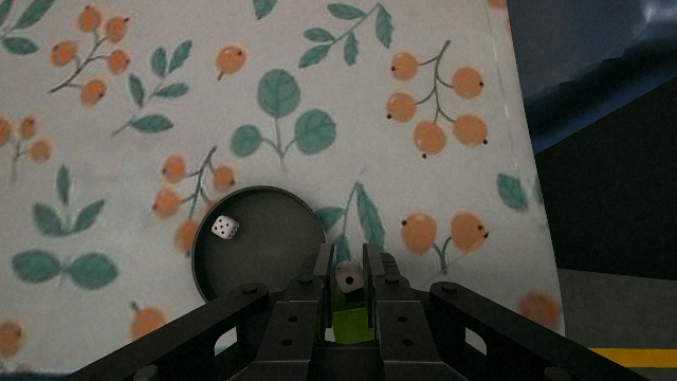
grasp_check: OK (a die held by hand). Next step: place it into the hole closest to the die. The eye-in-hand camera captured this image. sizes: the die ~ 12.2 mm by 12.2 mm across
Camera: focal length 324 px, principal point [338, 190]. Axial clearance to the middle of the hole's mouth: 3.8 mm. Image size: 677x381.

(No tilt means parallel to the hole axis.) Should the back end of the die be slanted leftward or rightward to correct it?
It should be slanted rightward.
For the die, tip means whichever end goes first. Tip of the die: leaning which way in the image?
Right
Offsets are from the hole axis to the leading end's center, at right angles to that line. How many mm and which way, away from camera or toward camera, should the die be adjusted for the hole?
2 mm toward the camera.
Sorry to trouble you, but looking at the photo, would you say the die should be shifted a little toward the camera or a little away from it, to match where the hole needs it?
toward
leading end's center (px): [354, 285]
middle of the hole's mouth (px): [358, 294]
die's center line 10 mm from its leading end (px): [346, 267]
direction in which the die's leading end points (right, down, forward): [0.41, 0.90, 0.13]
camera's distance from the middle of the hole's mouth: 16.3 cm
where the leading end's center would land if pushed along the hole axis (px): [356, 293]
